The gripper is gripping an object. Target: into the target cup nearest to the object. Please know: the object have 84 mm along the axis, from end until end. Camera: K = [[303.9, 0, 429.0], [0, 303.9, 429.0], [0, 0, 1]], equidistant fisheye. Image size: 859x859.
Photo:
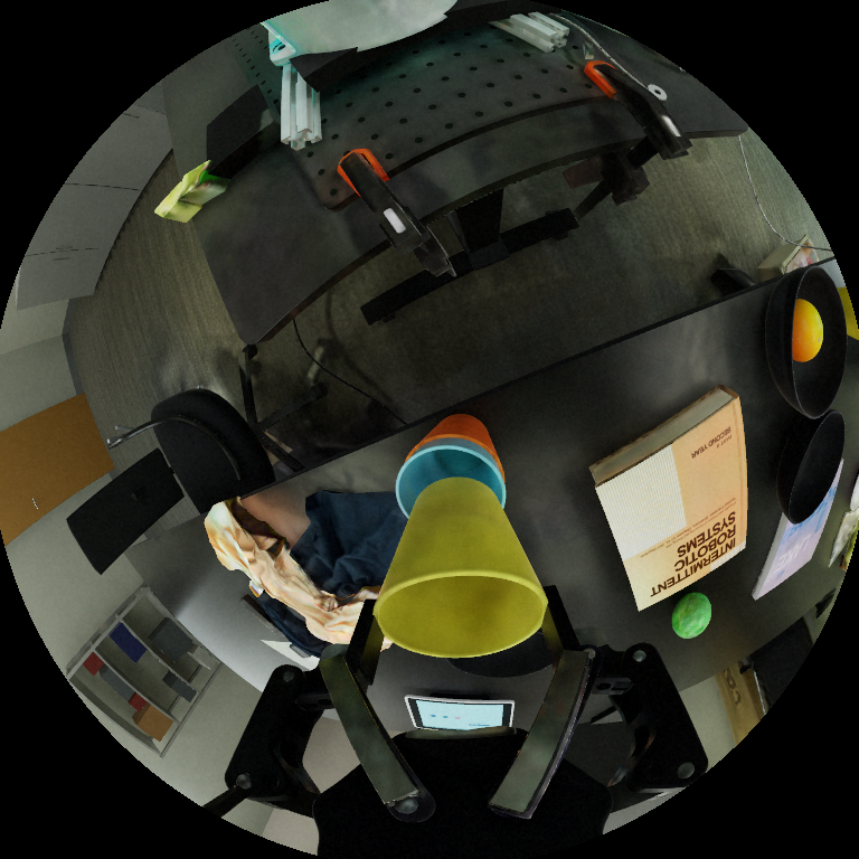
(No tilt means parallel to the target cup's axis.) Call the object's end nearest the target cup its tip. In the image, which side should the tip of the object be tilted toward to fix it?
Right

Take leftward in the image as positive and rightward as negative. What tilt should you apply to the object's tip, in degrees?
-8°

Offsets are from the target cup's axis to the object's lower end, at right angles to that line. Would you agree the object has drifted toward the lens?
Yes

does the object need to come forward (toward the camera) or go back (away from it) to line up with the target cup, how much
back, 1 mm

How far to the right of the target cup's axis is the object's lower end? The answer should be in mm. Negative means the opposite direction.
+7

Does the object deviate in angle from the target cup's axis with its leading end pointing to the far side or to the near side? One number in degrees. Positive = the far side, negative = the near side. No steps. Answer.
-1
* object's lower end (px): (456, 511)
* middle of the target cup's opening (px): (449, 496)
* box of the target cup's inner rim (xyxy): [398, 449, 502, 536]
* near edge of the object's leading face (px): (464, 475)
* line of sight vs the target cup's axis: 34°
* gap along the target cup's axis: 17 mm
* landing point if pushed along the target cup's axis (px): (459, 496)
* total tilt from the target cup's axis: 8°
